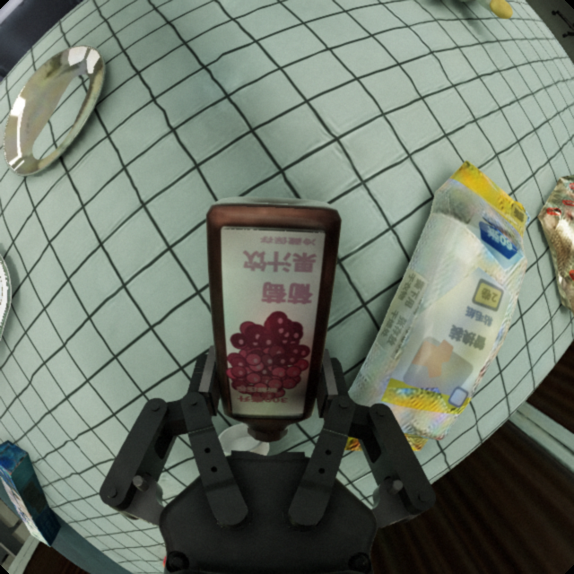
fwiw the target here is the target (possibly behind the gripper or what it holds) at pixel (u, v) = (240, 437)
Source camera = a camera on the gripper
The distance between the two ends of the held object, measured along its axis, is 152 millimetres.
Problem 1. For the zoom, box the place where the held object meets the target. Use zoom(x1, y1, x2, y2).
zoom(160, 300, 370, 510)
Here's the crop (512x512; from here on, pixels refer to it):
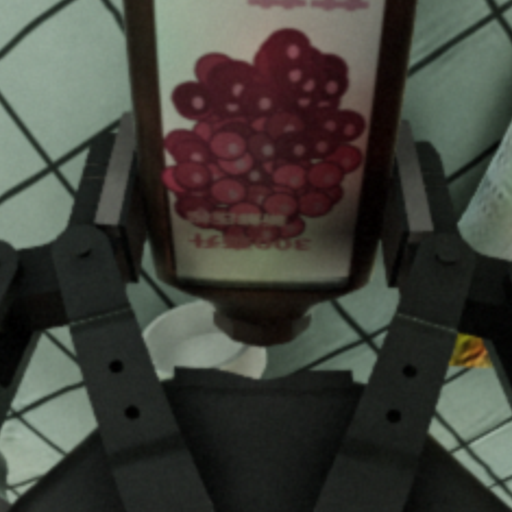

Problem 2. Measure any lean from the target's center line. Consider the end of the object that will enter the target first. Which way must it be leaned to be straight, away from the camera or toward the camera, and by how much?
Toward the camera, 19°

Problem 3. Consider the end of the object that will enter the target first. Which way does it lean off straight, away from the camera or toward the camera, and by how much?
Away from the camera, 19°

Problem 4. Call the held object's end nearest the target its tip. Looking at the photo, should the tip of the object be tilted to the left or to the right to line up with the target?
To the right.

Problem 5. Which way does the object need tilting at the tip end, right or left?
Right
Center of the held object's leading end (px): [262, 305]
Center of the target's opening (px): [196, 335]
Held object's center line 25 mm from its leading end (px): [263, 251]
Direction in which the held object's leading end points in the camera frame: [-0.05, 0.91, 0.41]
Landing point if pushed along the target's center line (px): [266, 320]
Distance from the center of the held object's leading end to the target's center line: 22 mm
